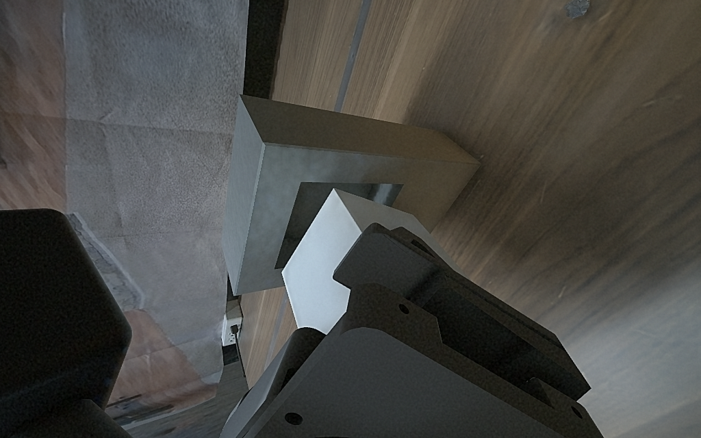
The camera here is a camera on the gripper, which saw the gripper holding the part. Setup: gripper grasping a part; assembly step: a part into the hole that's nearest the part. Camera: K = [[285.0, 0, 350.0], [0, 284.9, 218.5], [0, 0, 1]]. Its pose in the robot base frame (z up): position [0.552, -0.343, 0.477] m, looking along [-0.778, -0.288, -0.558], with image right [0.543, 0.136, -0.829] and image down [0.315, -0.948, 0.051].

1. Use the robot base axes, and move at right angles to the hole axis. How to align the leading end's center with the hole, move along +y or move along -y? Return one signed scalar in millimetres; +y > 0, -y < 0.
3.3
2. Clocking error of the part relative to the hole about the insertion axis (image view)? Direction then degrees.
CW 14 deg
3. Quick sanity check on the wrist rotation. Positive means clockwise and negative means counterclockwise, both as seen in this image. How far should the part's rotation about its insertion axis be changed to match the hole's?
-14°
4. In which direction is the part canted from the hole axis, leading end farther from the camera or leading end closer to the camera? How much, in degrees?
7 degrees farther
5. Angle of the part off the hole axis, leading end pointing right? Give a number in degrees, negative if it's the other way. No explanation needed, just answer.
1
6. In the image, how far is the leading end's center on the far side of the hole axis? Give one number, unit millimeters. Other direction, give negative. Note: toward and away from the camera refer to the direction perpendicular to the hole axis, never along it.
5.7
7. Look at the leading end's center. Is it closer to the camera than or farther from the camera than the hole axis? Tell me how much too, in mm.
5.7 mm farther
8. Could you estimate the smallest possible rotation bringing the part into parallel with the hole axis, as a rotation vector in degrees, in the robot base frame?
[2, 5, -5]
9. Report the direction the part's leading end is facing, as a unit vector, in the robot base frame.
[-0.94, 0.33, -0.10]
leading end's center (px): (350, 242)
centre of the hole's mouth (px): (338, 226)
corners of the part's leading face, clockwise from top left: (333, 187), (413, 214), (361, 280), (281, 272)
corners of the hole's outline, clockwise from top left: (300, 181), (404, 184), (363, 255), (274, 269)
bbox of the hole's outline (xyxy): [274, 181, 404, 269]
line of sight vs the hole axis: 54 degrees
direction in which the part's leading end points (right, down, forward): [-0.38, -0.62, 0.69]
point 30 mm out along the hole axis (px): (360, 263)
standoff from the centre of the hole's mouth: 10.6 mm
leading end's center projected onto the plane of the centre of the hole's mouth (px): (342, 230)
